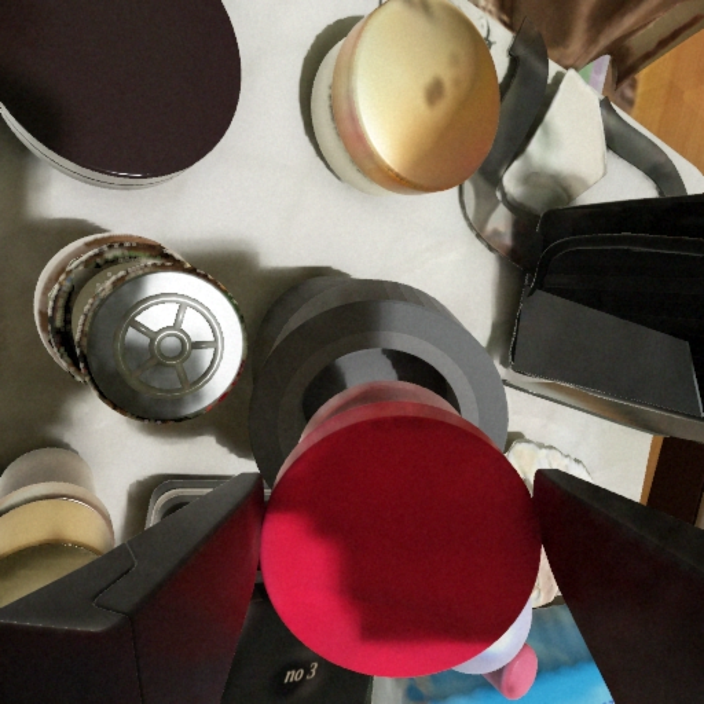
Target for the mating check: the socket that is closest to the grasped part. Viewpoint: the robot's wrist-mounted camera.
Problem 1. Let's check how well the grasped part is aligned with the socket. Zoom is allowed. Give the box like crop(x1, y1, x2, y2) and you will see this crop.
crop(130, 250, 540, 660)
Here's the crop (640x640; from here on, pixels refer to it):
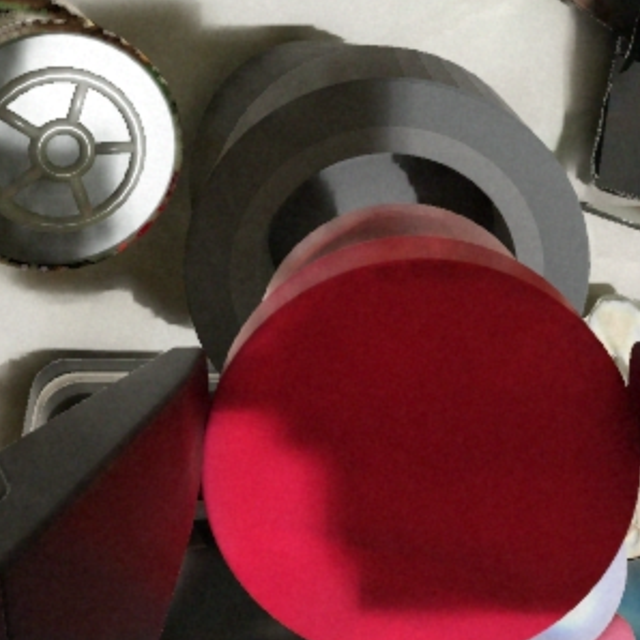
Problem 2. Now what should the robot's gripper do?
Swing the grasped part's back end 6.1° further from the camera, pivoting on its leading end. Then push it straight in.
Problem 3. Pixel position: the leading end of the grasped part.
x=398, y=338
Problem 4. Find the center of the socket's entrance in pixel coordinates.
x=387, y=279
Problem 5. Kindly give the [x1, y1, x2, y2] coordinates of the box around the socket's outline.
[256, 153, 517, 394]
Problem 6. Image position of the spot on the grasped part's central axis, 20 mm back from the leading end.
x=406, y=389
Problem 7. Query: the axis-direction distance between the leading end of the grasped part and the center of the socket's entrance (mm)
25 mm
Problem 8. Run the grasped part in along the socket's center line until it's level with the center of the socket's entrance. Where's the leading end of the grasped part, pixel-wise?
x=390, y=279
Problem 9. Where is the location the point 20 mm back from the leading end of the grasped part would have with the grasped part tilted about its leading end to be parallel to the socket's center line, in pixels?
x=407, y=402
